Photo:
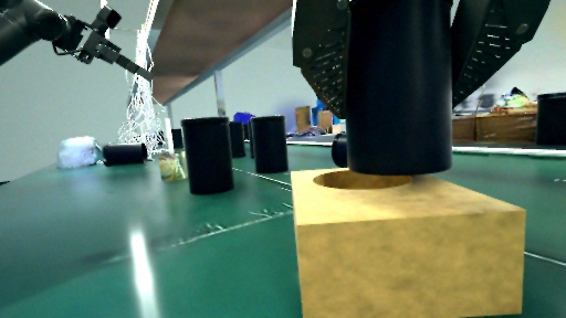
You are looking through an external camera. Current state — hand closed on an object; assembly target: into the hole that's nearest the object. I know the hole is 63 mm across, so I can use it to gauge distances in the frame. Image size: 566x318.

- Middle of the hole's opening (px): (360, 177)
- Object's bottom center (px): (396, 166)
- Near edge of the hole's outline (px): (357, 189)
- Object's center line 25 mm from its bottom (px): (395, 127)
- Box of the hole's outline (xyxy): [313, 169, 412, 189]
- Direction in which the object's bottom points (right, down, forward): [0.08, 0.99, 0.11]
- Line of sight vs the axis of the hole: 78 degrees

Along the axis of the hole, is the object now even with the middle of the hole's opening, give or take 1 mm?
No
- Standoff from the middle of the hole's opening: 6.9 mm
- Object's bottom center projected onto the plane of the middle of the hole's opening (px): (396, 177)
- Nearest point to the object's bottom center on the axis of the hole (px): (359, 167)
